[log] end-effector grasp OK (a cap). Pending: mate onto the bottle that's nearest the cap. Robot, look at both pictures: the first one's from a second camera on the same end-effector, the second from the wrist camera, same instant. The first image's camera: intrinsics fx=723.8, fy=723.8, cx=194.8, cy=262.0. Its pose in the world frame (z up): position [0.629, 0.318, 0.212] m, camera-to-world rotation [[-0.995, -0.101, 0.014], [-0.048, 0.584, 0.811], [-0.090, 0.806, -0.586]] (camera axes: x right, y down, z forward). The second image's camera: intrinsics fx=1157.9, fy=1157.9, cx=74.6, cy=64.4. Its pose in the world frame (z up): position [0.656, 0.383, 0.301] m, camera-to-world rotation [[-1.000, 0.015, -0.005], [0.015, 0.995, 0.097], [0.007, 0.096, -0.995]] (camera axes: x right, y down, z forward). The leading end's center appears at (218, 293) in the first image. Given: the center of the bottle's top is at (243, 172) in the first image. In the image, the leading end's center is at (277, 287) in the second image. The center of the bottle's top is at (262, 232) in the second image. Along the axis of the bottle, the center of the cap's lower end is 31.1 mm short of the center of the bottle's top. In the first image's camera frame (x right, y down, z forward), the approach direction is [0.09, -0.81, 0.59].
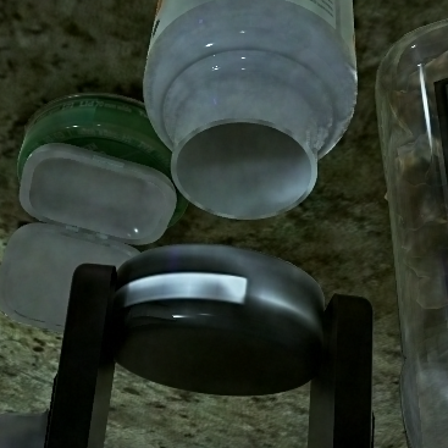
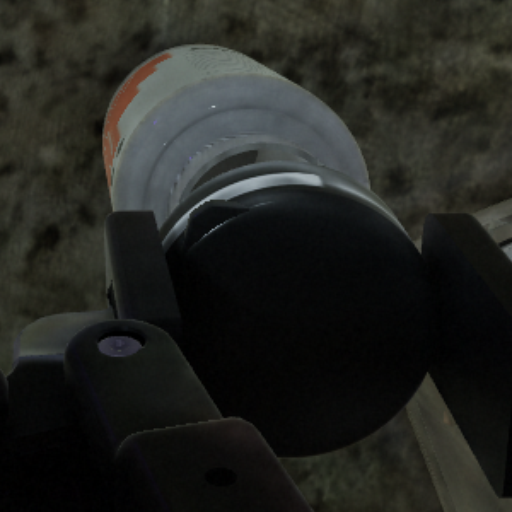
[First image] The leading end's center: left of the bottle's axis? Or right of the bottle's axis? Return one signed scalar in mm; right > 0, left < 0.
-3.0
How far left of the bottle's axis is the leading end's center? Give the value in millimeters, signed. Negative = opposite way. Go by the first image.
3.0
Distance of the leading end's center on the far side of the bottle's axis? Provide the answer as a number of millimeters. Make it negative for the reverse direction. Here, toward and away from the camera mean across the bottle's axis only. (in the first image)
0.6
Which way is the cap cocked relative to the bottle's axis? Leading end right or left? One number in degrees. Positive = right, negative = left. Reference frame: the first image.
2
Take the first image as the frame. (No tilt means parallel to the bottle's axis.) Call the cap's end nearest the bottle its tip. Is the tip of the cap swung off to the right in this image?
Yes.
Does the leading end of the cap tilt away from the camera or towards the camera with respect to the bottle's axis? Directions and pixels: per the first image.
towards
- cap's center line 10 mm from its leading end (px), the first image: (213, 341)
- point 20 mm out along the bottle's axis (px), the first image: (237, 246)
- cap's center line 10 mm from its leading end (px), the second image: (289, 319)
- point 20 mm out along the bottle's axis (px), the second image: (284, 262)
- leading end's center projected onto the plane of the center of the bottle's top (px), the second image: (245, 236)
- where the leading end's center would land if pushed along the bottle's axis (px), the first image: (228, 173)
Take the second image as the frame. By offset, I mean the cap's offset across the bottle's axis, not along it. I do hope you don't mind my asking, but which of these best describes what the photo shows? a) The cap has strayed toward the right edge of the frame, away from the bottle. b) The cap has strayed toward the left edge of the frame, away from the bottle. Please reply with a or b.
b
